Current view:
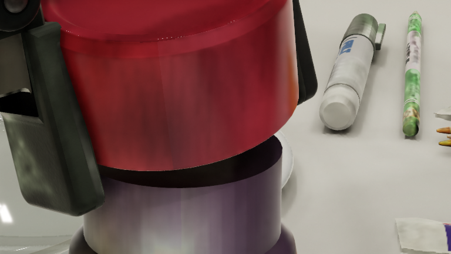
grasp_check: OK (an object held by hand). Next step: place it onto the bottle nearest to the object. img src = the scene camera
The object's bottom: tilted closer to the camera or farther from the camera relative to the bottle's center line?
farther
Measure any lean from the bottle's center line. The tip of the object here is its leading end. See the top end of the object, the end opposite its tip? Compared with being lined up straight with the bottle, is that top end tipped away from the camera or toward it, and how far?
Toward the camera, 10 degrees.
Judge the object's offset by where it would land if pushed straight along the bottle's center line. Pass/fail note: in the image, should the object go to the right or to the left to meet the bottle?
To the right
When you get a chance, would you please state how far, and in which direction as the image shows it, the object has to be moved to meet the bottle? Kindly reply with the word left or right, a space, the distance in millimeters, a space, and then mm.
right 0.9 mm
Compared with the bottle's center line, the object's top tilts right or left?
left
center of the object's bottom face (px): (175, 103)
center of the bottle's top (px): (180, 148)
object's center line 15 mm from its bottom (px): (167, 37)
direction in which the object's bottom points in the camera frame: [0.09, 0.86, 0.50]
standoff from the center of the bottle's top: 9.8 mm
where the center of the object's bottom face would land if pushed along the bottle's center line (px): (176, 148)
